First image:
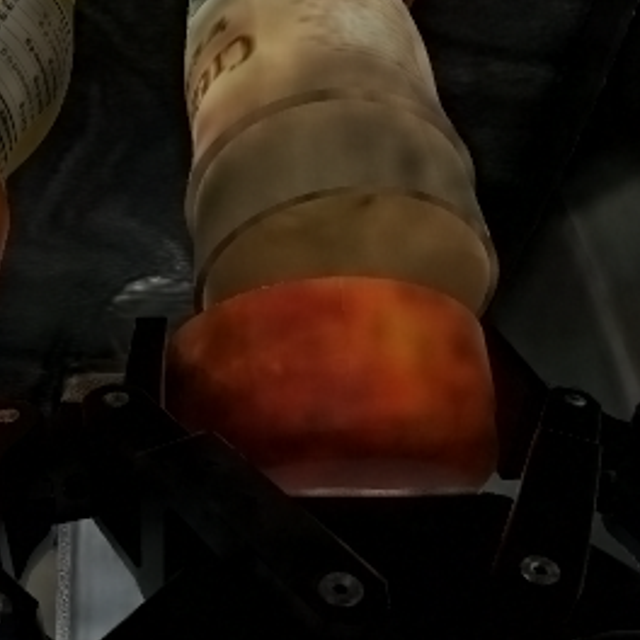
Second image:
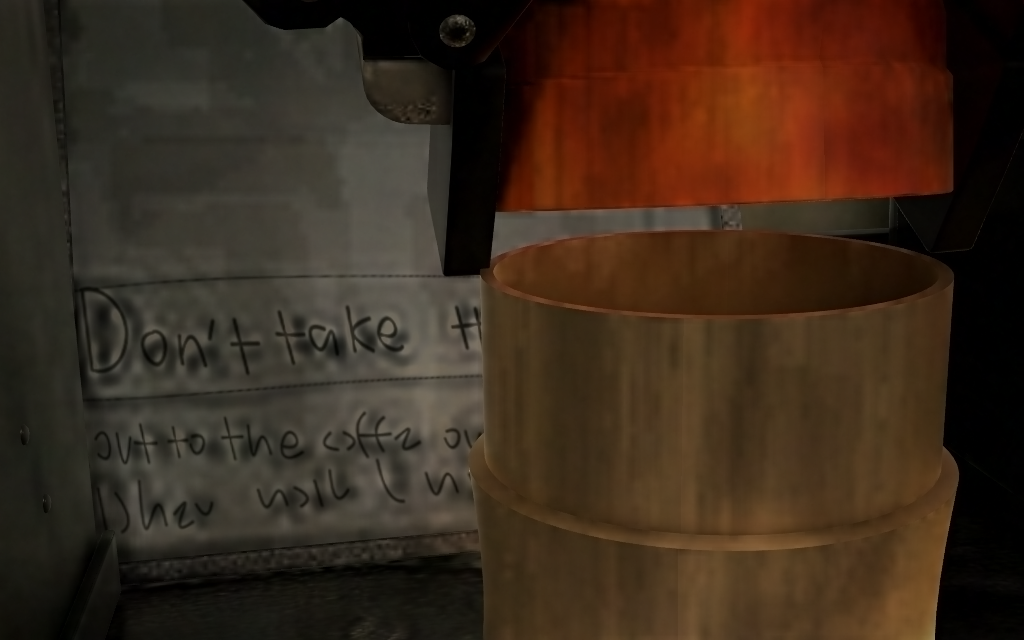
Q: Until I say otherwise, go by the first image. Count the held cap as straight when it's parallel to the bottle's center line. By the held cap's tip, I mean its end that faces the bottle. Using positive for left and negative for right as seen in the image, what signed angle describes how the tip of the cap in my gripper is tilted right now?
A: -2°

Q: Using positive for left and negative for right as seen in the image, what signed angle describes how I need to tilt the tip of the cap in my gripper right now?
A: 2°

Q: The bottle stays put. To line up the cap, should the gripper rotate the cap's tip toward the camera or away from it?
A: Rotate the tip 7° away from the camera.

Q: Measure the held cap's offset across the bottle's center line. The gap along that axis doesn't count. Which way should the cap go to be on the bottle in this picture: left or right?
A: right

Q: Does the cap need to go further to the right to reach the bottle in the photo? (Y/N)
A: Y

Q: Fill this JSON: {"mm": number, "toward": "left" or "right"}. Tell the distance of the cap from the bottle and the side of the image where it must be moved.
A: {"mm": 7.5, "toward": "right"}

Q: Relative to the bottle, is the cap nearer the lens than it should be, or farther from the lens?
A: Farther

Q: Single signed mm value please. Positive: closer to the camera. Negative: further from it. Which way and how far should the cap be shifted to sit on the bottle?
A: 12.9
